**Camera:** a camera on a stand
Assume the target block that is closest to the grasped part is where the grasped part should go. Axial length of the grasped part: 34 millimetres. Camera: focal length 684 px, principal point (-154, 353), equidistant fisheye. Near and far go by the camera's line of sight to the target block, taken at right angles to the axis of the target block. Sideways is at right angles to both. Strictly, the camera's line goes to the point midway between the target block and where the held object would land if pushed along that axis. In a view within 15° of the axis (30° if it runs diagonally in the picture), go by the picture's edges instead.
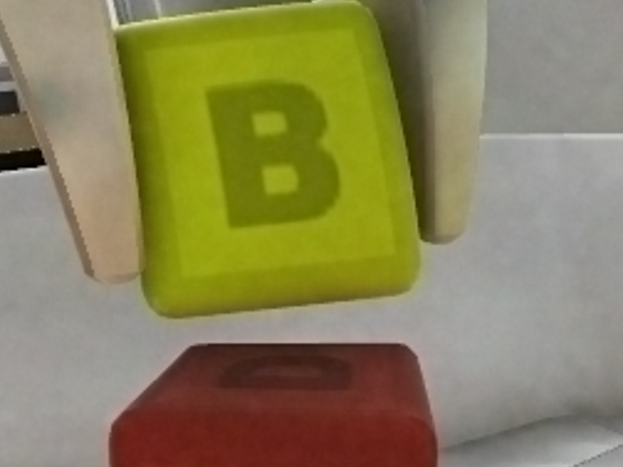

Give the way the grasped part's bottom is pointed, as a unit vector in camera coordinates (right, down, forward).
[0.14, 0.99, 0.07]
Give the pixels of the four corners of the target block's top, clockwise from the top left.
(108, 413), (187, 339), (412, 338), (433, 424)
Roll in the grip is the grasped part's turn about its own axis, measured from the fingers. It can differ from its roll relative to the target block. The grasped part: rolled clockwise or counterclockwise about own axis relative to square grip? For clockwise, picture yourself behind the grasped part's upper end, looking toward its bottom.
clockwise
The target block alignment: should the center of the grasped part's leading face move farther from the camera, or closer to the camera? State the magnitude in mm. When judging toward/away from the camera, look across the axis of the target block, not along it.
closer, 15 mm
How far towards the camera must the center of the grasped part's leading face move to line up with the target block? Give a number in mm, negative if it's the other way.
+15
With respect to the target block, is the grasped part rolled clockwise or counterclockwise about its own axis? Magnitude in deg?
counterclockwise, 19°
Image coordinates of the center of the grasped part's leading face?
(268, 300)
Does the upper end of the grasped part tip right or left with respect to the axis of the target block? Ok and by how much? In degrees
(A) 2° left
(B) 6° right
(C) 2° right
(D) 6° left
A
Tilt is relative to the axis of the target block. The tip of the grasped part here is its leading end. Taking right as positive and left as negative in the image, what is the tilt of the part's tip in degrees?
2°
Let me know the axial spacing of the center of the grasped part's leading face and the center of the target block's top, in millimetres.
5 mm
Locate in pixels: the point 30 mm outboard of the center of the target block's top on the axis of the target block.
(258, 97)
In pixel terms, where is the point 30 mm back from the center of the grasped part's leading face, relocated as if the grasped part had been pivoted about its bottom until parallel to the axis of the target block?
(238, 70)
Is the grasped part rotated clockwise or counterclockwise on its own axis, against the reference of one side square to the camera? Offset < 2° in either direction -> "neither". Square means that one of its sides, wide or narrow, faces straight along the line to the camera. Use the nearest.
counterclockwise
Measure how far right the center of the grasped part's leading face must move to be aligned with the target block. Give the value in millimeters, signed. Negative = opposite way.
+2
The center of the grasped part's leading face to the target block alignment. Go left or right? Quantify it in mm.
right, 2 mm
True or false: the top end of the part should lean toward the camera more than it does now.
True
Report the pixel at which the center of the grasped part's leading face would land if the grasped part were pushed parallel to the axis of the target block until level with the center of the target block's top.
(270, 341)
